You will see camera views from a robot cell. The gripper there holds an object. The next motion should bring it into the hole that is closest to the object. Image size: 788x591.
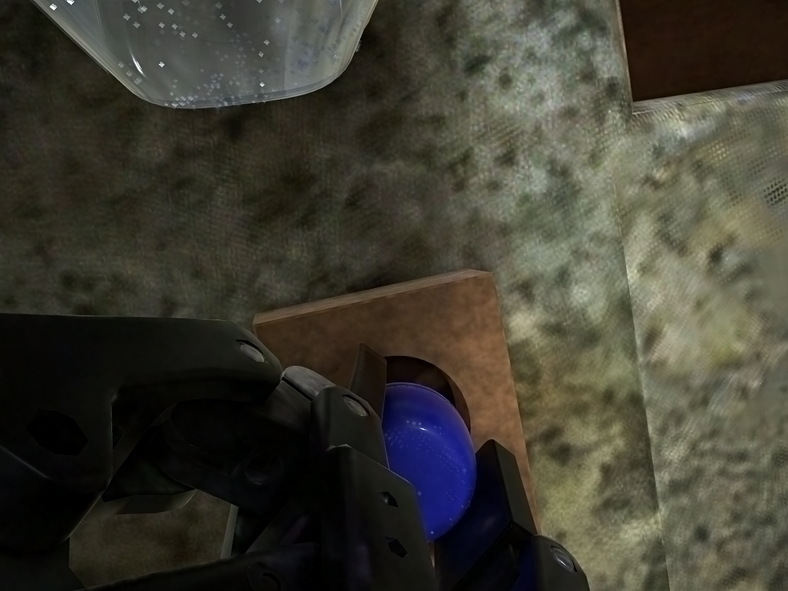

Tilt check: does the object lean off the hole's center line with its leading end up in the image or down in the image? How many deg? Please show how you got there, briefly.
Leading end at (401, 440)
10 mm back along its center line: (401, 459)
If it were straight, that would be at (409, 453)
The difference has a component of 6.1 px down in the image
At about 4.61 px/mm, that's 6.1 / 4.61 = 1.3 mm
Its tail end leans asin(1.3 / 10) = 7° that way, so its leading end points up in the image
Final answer: 7° up
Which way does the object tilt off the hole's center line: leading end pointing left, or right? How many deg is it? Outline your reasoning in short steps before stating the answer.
Leading end at (401, 440)
10 mm back along its center line: (401, 459)
If it were straight, that would be at (409, 453)
The difference has a component of 7.6 px left
At about 4.63 px/mm, that's 7.6 / 4.63 = 1.6 mm
Its tail end leans asin(1.6 / 10) = 9° that way, so its leading end points right
Final answer: 9° right
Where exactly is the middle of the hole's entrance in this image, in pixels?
(395, 432)
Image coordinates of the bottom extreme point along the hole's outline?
(395, 508)
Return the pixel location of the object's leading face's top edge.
(401, 379)
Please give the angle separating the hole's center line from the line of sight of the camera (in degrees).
17
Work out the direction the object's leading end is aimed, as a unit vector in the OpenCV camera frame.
[0.01, -0.21, 0.98]
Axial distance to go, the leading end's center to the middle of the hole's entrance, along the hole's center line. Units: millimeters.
7.4 mm
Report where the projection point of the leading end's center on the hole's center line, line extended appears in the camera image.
(401, 440)
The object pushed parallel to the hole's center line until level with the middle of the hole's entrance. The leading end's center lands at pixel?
(396, 432)
